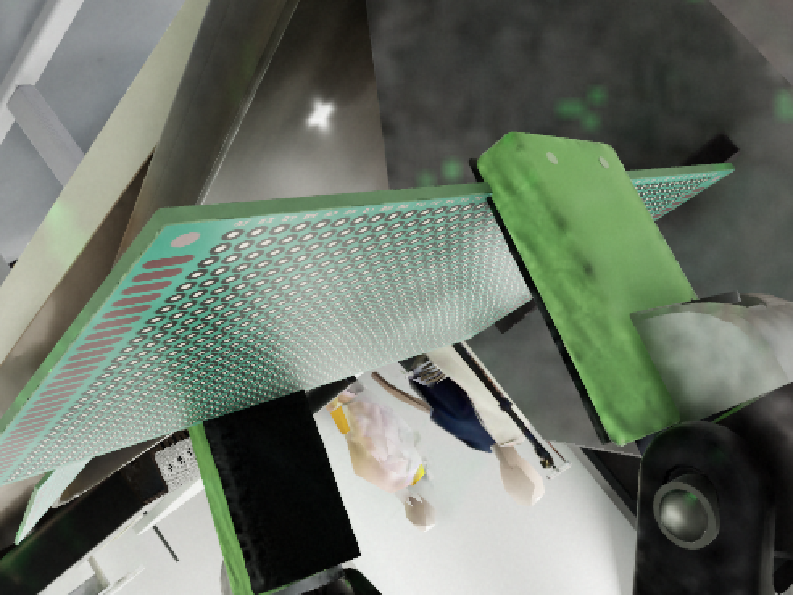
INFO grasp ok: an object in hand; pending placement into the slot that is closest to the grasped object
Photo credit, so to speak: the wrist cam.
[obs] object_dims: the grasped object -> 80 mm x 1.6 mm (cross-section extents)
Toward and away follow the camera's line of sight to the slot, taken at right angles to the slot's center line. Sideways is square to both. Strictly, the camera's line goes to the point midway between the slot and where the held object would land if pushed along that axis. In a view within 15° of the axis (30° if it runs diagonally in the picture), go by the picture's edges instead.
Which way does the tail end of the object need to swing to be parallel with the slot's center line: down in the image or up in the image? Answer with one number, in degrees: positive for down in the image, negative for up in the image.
14
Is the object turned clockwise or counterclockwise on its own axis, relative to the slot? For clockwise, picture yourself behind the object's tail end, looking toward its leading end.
Clockwise
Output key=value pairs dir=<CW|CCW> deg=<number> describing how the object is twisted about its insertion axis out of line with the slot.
dir=CW deg=3
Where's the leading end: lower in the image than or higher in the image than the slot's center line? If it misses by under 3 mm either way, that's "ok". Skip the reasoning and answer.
ok
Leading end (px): (581, 263)
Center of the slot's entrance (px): (593, 249)
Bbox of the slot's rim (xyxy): [488, 130, 743, 334]
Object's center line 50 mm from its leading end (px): (435, 298)
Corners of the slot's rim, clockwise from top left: (488, 317), (721, 130), (743, 153), (502, 334)
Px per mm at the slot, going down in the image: 4.4
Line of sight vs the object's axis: 32°
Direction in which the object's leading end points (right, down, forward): [0.69, -0.07, 0.72]
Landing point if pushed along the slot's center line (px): (594, 252)
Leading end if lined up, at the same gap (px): (580, 261)
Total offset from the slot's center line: 1 mm
